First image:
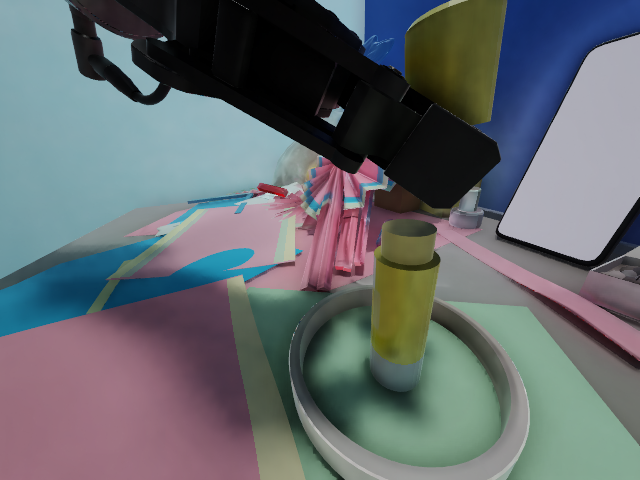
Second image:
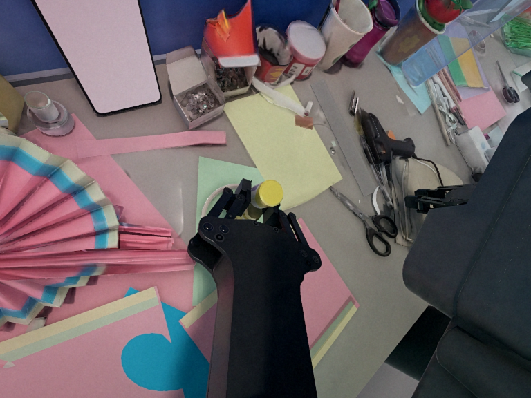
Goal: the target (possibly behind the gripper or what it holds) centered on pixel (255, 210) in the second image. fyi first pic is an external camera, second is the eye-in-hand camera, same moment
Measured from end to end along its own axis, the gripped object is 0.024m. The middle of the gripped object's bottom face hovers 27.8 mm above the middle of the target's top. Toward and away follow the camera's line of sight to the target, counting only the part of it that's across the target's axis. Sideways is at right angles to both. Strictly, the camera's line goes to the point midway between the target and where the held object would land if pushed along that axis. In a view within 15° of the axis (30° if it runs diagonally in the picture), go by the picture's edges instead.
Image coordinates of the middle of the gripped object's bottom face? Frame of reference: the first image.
(444, 127)

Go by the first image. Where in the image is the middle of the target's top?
(408, 226)

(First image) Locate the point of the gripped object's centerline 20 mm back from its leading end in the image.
(450, 37)

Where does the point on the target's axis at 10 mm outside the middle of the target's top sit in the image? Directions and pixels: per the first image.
(411, 195)

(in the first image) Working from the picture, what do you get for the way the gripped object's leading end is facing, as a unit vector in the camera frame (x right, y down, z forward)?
[0.16, 0.89, 0.42]

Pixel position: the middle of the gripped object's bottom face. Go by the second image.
(260, 196)

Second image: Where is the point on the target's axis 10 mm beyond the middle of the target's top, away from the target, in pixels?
(258, 208)

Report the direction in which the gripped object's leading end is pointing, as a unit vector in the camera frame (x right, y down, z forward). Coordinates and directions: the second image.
[-0.42, 0.11, 0.90]

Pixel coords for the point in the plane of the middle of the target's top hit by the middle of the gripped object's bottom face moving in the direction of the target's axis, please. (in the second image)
(250, 202)

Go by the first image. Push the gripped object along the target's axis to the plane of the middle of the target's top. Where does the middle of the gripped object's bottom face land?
(431, 221)

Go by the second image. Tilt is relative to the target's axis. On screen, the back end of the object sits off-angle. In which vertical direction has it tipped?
Down

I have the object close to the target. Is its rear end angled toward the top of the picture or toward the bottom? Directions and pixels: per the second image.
Bottom

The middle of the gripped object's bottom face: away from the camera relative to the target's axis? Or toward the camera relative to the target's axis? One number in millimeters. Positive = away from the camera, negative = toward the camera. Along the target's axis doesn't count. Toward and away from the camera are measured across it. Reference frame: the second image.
-1
